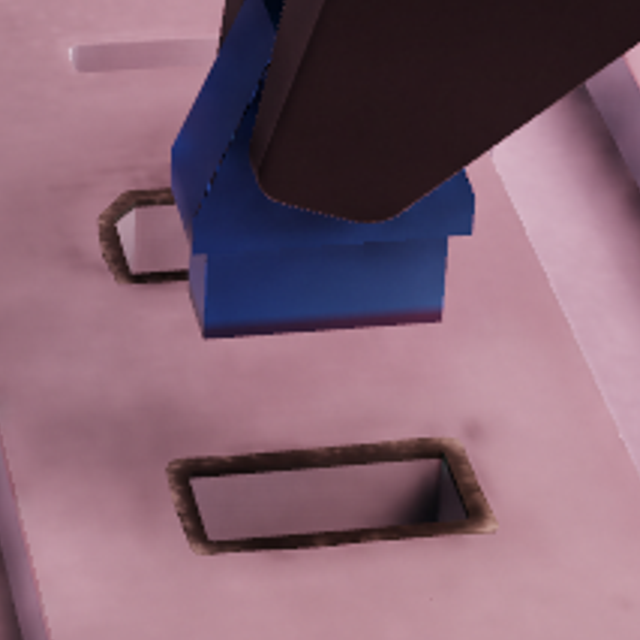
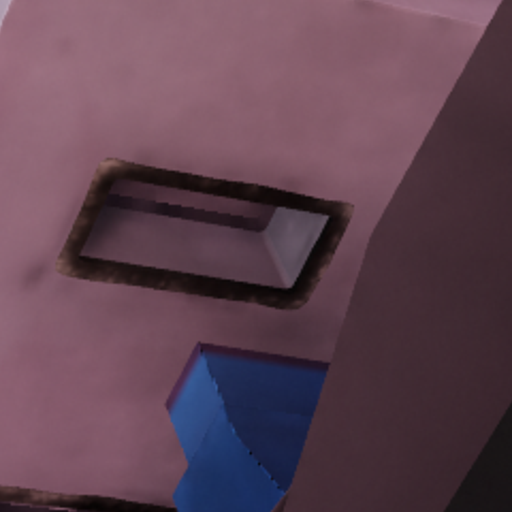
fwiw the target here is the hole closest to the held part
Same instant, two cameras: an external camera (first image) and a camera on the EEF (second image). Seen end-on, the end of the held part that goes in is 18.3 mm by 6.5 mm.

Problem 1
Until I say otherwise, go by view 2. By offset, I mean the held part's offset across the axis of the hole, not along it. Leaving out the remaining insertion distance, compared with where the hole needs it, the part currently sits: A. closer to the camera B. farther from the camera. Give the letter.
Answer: B
